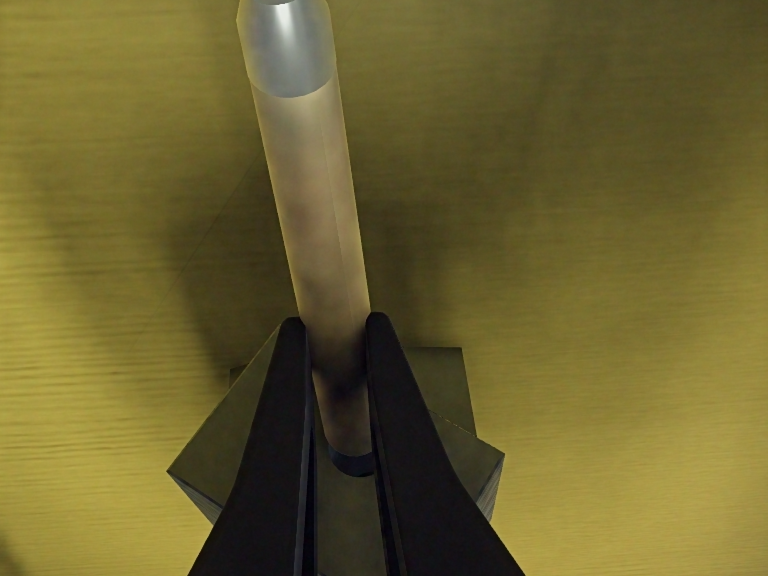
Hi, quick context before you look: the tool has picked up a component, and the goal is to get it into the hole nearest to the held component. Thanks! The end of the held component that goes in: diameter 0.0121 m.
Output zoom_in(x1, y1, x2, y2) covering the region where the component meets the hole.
zoom_in(250, 320, 450, 520)
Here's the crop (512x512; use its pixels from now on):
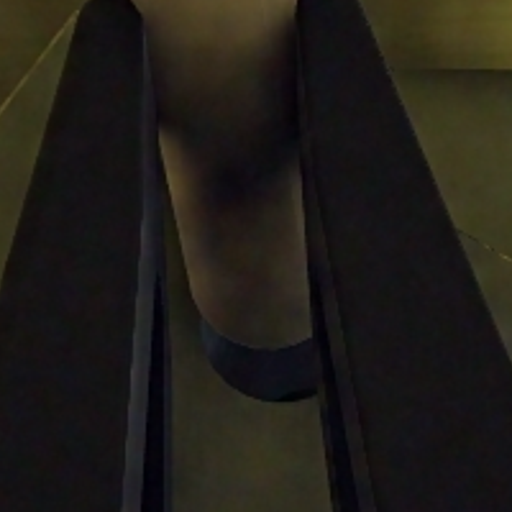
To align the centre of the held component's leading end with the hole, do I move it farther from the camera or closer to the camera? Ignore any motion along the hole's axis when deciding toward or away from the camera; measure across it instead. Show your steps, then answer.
Leading end at (270, 282), hole at (283, 321)
Gap along the axis ≈ 2.3 mm
Pushed straight in, it lands at (273, 292)
Its miss has a component of 30.6 px farther from the camera
Scale that way ≈ 12.27 px/mm
Offset = 30.6 / 12.27 = 2.5 mm
Answer: Closer
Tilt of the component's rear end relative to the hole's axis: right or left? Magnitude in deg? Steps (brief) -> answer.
Leading end at (270, 282)
30 mm back along its center line: (242, 113)
If it were straight, that would be at (233, 121)
The difference has a component of 10.2 px right
At about 15.36 px/mm, that's 10.2 / 15.36 = 0.7 mm
Its rear end leans asin(0.7 / 30) = 1° that way, so its leading end points left
Answer: Right, 1°
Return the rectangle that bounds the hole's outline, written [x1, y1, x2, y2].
[200, 244, 365, 402]
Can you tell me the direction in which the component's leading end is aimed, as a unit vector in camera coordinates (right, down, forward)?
[0.03, 0.51, 0.86]
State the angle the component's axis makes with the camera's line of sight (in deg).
22°
